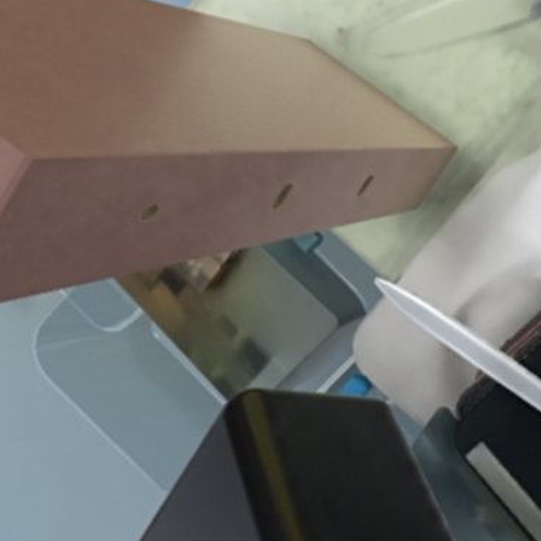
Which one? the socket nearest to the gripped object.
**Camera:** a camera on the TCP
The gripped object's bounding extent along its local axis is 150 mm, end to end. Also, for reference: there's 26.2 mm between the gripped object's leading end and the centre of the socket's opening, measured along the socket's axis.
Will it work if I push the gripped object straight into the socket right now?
No. Swing the gripped object's rear end 5 degrees nearer to the camera, pivoting on its leading end. Move the gripped object 2.8 mm toward the top of the picture. Then push it straight in.

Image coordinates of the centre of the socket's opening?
[282, 196]

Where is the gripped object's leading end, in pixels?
[375, 279]

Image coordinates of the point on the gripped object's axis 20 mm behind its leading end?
[453, 334]

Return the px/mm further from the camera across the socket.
1.9

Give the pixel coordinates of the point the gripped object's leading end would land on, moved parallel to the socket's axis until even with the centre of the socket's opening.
[273, 206]

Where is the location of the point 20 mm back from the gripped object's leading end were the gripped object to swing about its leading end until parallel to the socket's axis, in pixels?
[452, 334]
